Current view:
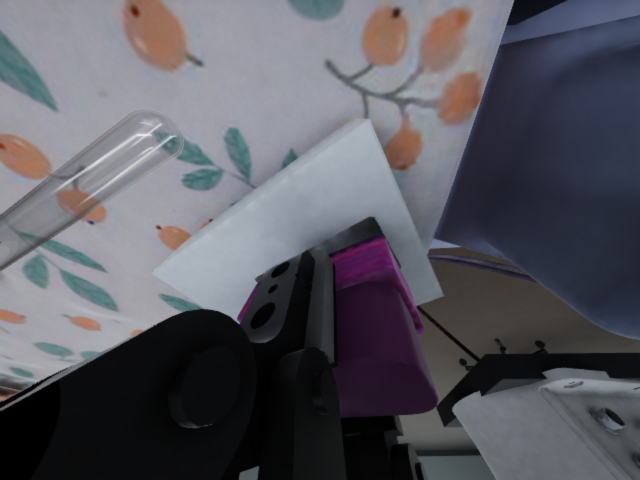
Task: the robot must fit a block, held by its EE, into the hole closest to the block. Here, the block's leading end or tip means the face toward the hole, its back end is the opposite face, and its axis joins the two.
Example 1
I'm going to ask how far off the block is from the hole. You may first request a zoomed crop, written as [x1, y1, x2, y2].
[200, 120, 470, 390]
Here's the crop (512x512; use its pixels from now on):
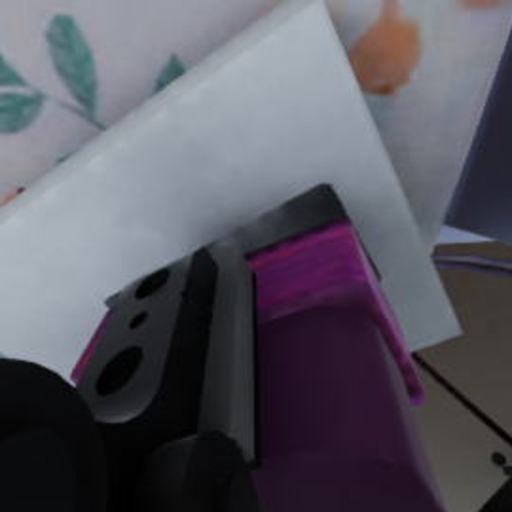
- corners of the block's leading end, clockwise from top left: (103, 311), (345, 212), (400, 325), (175, 387)
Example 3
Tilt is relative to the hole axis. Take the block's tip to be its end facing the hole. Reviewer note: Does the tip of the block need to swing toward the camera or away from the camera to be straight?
The tip needs to swing 2° toward the camera.
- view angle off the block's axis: 46°
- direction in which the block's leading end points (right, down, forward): [0.13, -0.52, 0.85]
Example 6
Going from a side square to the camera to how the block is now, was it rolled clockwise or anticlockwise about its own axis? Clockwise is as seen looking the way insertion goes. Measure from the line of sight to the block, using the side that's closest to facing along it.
anticlockwise
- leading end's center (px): (242, 318)
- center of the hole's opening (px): (239, 292)
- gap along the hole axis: 9.3 mm
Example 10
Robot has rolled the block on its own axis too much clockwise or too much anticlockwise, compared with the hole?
clockwise
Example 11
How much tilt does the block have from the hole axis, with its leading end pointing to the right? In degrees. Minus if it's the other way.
8
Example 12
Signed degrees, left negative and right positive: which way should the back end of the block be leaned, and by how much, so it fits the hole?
+8°
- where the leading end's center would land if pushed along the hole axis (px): (241, 290)
